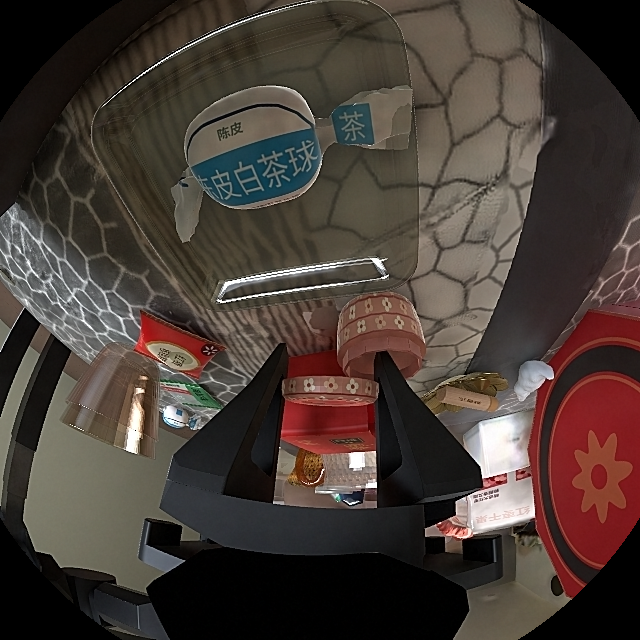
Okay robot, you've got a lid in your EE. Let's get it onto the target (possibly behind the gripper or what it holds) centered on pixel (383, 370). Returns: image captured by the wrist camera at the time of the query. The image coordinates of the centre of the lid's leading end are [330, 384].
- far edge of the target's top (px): [380, 386]
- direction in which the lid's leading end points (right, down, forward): [0.04, -0.92, 0.39]
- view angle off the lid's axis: 81 deg
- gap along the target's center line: 7 mm
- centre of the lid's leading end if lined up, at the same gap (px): [384, 383]
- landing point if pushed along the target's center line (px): [330, 371]
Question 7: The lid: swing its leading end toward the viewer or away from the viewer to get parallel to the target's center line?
away
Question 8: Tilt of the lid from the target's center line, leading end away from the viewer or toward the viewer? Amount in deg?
15 deg toward
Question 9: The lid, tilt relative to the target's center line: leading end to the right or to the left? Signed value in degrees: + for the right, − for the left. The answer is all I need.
3
